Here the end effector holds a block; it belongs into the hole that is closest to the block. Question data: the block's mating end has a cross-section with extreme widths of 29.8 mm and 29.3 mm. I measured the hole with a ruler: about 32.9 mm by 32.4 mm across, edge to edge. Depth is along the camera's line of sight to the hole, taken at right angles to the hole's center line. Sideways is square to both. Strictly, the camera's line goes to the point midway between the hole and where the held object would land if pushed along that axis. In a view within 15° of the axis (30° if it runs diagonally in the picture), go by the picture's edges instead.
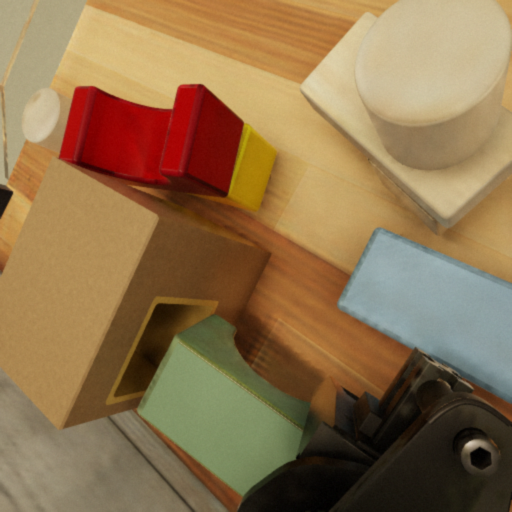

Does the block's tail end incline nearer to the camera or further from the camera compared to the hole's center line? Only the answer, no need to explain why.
Further
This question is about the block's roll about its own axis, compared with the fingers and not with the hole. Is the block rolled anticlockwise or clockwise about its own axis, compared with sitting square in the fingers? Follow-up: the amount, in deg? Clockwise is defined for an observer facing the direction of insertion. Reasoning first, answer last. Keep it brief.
Across its leading end, its midline runs from (158, 392) to (195, 321)
Square in the fingers, that would run from (155, 394) to (198, 320)
So it's rolled about 8° anticlockwise
=> 8° anticlockwise
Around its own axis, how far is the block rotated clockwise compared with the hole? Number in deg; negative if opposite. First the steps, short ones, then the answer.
Across its leading end, its midline runs from (158, 392) to (195, 321)
Matched to the hole, that would run from (155, 394) to (198, 320)
So it's rolled about 8° anticlockwise
=> -8
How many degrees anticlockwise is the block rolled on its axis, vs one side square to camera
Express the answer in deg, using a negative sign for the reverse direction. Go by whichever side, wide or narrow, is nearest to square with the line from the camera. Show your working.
Across its leading end, its midline runs from (158, 392) to (195, 321)
Square to the camera, that would run from (148, 396) to (203, 321)
So it's rolled about 33° anticlockwise
=> +33
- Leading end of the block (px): (176, 358)
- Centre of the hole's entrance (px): (168, 347)
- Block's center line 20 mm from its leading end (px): (225, 393)
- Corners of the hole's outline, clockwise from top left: (156, 303), (214, 305), (176, 382), (112, 398)
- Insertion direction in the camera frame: [-0.78, -0.43, 0.45]
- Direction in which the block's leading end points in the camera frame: [-0.82, -0.52, 0.23]
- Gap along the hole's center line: 5.0 mm
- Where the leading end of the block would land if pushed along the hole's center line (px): (166, 350)
